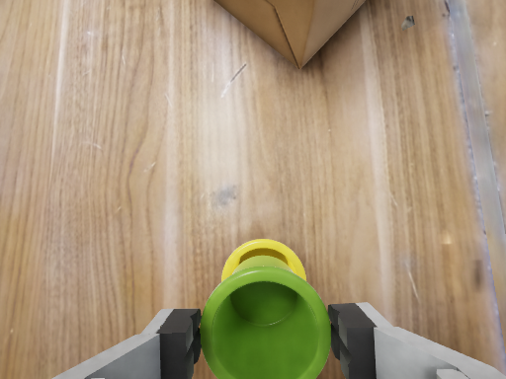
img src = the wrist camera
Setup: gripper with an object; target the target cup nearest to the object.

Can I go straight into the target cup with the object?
No. Tilt the object's tail end 5 degrees towards the camera, pivoting on its leading end. Move the object 2.1 mm away from the camera. Then push it straight in.
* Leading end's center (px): (263, 290)
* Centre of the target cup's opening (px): (263, 283)
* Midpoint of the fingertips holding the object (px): (264, 321)
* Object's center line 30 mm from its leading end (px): (264, 325)
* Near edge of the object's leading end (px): (262, 255)
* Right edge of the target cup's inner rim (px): (299, 283)
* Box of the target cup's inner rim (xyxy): [229, 248, 298, 320]
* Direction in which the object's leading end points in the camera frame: [0.03, 0.01, 1.00]
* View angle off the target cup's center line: 19 degrees
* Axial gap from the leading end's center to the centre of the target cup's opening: 17.0 mm
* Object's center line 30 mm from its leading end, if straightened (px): (263, 318)
